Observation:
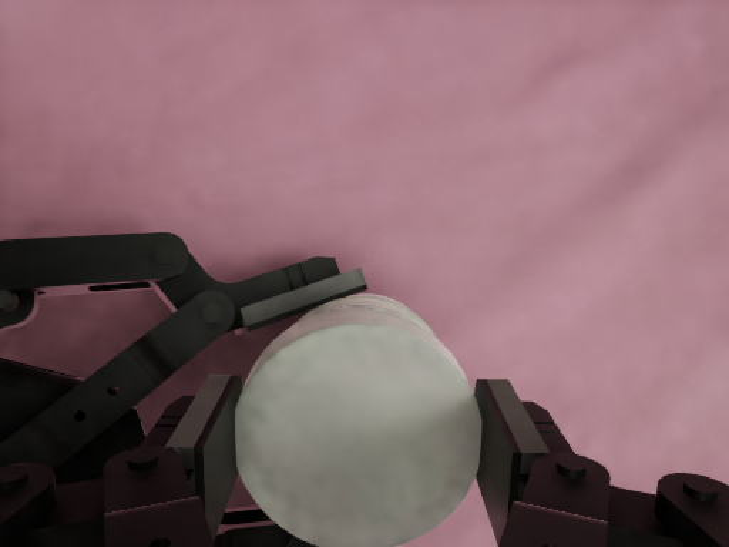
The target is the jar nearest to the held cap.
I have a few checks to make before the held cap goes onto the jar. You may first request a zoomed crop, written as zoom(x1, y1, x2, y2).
zoom(150, 97, 600, 547)
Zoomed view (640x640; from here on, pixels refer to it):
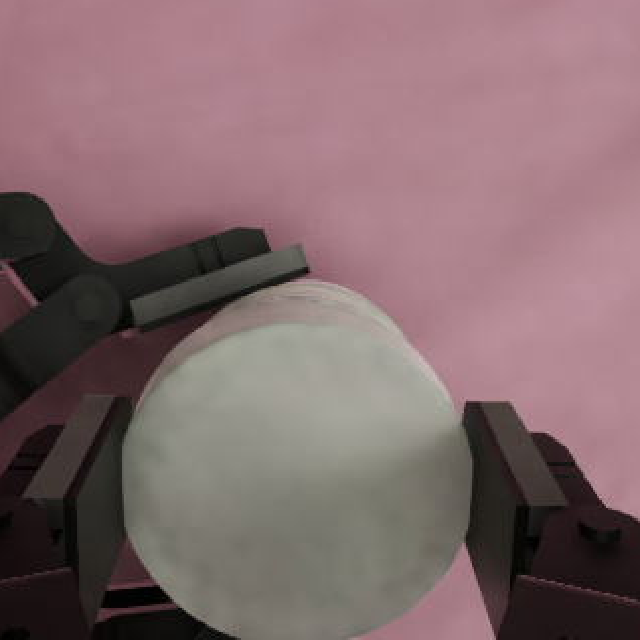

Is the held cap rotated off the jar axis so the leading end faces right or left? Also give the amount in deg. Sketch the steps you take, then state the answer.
Leading end at (295, 455)
10 mm back along its center line: (293, 484)
If it were straight, that would be at (295, 468)
The difference has a component of 1.3 px left
At about 6.45 px/mm, that's 1.3 / 6.45 = 0.2 mm
Its back end leans asin(0.2 / 10) = 1° that way, so its leading end points right
Answer: 1° right

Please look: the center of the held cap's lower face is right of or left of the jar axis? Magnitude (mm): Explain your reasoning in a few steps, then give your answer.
Leading end at (295, 455), jar at (295, 424)
Gap along the axis ≈ 8.3 mm
Pushed straight on, it lands at (295, 445)
Its miss has a component of 1.0 px left
Scale that way ≈ 5.75 px/mm
Offset = 1.0 / 5.75 = 0.2 mm
Answer: 0.2 mm left

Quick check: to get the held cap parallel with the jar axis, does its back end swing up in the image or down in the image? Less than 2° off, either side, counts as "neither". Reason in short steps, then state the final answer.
Leading end at (295, 455)
10 mm back along its center line: (293, 484)
If it were straight, that would be at (295, 468)
The difference has a component of 15.7 px down in the image
At about 6.45 px/mm, that's 15.7 / 6.45 = 2.4 mm
Its back end leans asin(2.4 / 10) = 14° that way, so its leading end points up in the image
Answer: up

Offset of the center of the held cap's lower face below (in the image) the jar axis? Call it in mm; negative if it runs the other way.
3.6

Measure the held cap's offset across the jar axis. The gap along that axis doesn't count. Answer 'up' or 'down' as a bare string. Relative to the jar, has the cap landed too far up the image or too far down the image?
down
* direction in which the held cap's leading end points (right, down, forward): [0.01, -0.24, 0.97]
